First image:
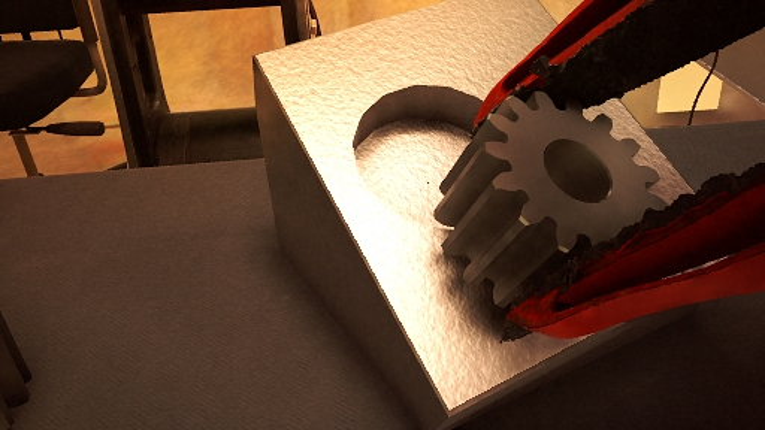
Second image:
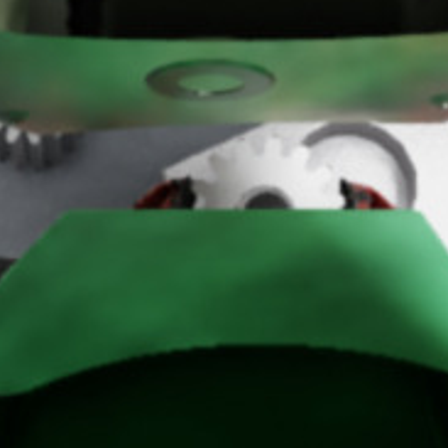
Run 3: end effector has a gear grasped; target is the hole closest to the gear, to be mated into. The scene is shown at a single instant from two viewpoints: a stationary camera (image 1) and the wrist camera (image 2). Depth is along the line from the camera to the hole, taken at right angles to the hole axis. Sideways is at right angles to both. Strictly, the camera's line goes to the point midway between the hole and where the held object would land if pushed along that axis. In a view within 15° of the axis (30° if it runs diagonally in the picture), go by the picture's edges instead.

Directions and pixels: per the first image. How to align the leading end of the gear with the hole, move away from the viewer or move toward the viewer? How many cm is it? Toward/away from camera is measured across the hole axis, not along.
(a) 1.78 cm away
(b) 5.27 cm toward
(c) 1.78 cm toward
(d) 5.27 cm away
a
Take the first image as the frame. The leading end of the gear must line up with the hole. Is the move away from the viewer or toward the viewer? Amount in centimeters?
away, 1.78 cm
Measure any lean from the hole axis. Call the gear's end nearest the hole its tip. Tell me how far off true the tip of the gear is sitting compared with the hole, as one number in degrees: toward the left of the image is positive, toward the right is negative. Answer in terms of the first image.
8°
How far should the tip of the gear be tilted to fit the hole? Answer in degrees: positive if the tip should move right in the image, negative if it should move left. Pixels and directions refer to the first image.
+8°
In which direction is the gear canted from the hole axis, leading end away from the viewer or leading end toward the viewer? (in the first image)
toward
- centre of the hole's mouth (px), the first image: [439, 152]
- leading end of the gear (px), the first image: [517, 233]
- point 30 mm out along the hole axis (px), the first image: [467, 74]
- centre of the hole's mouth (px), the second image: [353, 181]
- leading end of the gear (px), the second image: [267, 216]
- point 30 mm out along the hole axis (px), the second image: [365, 151]
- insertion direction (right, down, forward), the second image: [0.08, 0.19, 0.98]
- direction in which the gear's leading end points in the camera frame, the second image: [0.02, -0.01, 1.00]
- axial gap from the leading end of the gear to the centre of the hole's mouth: 0.86 cm
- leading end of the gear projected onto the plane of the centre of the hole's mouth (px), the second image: [269, 221]
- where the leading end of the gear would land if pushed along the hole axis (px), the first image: [506, 249]
